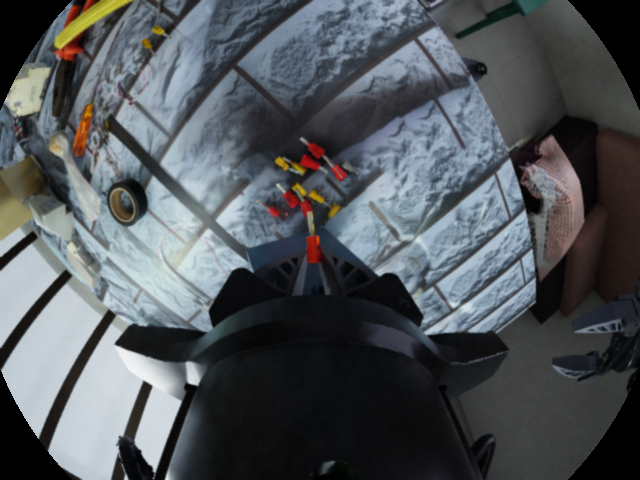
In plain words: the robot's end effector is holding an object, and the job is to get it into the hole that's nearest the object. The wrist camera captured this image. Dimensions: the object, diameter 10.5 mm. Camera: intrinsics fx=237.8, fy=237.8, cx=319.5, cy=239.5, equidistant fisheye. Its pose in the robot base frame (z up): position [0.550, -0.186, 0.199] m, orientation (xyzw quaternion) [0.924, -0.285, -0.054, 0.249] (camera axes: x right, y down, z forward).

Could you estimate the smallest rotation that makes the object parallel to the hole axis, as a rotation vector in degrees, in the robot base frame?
[21, -12, 0]
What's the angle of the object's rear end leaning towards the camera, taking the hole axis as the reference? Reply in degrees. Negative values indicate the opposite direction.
-24
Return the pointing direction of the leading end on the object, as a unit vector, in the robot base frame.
[-0.45, -0.80, 0.40]
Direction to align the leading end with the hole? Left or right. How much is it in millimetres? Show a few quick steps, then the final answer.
Leading end at (315, 261), hole at (318, 290)
Gap along the axis ≈ 28.2 mm
Pushed straight in, it lands at (318, 293)
Its miss has a component of 0.1 px right
Scale that way ≈ 1.37 px/mm
Offset = 0.1 / 1.37 = 0.1 mm
=> 0.1 mm left
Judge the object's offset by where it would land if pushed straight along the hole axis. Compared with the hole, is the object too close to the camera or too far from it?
Too close
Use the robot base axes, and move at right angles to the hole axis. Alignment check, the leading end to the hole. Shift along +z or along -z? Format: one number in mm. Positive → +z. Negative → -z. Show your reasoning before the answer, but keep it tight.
Move right ≈ 0.0 mm, along [0.87, -0.49, -0.04]
Move farther from the camera ≈ 2.8 mm, along [-0.03, 0.02, -1.00]
z: 0.0 × -0.04 + 2.8 × -1.0 = -2.8 mm
=> -2.8
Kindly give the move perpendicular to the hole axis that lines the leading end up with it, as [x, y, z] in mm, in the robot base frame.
[-0.1, 0.1, -2.8]
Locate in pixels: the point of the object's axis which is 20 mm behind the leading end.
(312, 230)
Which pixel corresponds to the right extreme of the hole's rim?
(326, 289)
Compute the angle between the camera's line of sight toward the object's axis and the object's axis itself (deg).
79
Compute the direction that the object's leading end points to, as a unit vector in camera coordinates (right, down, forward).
[0.09, 0.99, 0.10]
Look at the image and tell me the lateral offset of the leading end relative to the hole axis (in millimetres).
2.8
